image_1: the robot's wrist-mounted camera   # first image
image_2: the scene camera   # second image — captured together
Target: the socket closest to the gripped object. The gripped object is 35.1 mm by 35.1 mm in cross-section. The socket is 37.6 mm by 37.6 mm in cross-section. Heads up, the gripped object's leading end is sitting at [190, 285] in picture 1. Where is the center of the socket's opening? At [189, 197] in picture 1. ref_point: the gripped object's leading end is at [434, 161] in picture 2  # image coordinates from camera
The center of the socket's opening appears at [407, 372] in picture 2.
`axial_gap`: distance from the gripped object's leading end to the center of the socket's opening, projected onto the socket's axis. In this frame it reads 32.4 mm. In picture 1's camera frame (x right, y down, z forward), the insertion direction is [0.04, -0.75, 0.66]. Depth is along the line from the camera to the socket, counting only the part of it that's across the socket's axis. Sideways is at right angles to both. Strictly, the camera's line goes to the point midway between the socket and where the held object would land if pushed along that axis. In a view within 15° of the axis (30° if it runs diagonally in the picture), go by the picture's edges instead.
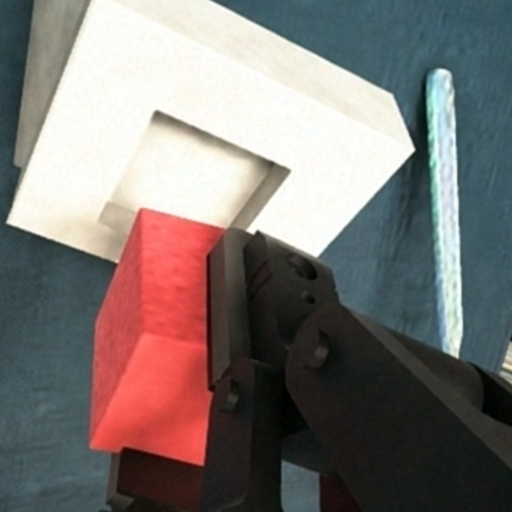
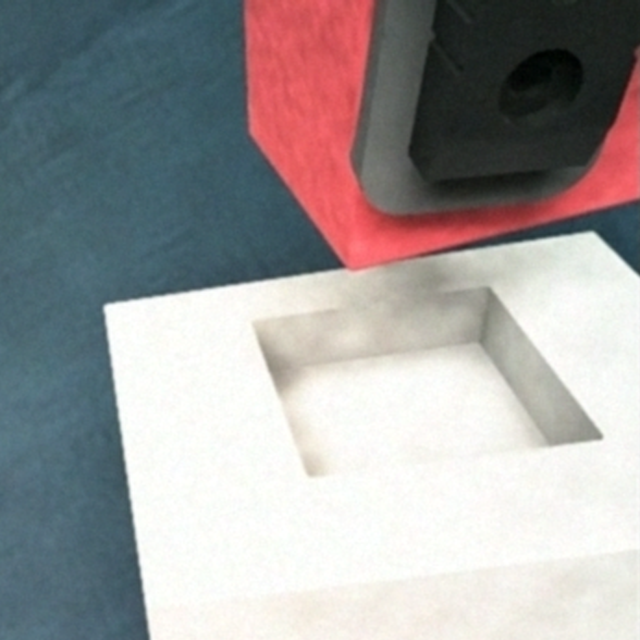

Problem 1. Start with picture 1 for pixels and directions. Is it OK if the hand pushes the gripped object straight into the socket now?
Not yet. Swing the gripped object's back end 4° left and 2° to the far side, pivoting on its leading end. Twist it 7° clockwise, as seen from its back end. Then push it straight in.

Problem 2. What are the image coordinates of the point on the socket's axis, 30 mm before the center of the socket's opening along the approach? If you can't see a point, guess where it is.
[190, 279]

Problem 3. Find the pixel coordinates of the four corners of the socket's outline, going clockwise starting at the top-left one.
[155, 108], [292, 170], [217, 268], [95, 222]

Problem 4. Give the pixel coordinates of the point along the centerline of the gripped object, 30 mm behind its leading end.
[201, 392]

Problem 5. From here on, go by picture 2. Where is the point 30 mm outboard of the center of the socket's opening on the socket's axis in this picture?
[431, 178]

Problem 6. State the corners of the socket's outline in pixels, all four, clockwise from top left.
[250, 320], [489, 285], [606, 439], [307, 478]

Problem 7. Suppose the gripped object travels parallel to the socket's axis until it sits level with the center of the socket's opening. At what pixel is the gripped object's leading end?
[408, 374]

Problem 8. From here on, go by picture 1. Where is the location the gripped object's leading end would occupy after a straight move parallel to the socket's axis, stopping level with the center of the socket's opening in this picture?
[190, 196]
